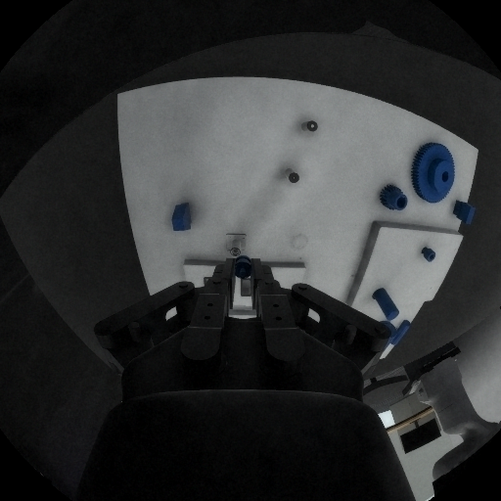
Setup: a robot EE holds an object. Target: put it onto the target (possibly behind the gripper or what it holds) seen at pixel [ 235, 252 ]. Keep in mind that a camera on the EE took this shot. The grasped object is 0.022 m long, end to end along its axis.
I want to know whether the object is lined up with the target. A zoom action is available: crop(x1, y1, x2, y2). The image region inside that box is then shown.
crop(210, 200, 310, 300)
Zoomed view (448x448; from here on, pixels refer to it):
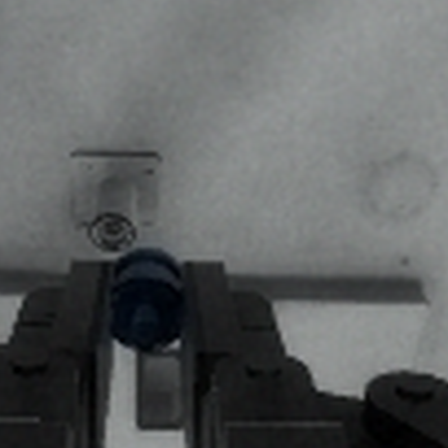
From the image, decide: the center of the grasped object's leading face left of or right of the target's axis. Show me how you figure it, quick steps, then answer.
Leading end at [145, 285], target at [111, 234]
Gap along the axis ≈ 11.5 mm
Pushed straight on, it lands at [147, 250]
Its miss has a component of 36.5 px right
Scale that way ≈ 5.38 px/mm
Offset = 36.5 / 5.38 = 6.8 mm
Answer: Right
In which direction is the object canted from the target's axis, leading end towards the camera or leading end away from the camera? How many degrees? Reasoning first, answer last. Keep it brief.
Leading end at [145, 285]
20 mm back along its center line: [145, 326]
If it were straight, that would be at [142, 354]
The difference has a component of 25.0 px towards the camera
At about 4.98 px/mm, that's 25.0 / 4.98 = 5.0 mm
Its rear end leans asin(5.0 / 20) = 14° that way, so its leading end points away from the camera
Answer: Away, 14 degrees
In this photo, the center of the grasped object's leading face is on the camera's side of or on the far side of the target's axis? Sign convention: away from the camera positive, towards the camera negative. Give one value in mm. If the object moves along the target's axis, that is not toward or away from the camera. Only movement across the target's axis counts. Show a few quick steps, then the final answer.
Leading end at [145, 285], target at [111, 234]
Gap along the axis ≈ 11.5 mm
Pushed straight on, it lands at [147, 250]
Its miss has a component of 13.9 px away from the camera
Scale that way ≈ 4.55 px/mm
Offset = 13.9 / 4.55 = 3.1 mm
Answer: 3.1
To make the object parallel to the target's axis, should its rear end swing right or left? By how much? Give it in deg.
0 degrees
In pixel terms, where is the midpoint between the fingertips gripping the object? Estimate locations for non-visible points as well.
[146, 330]
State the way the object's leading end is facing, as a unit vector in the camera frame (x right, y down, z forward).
[-0.03, -0.27, 0.96]
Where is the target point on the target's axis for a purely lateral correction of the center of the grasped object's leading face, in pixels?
[108, 267]
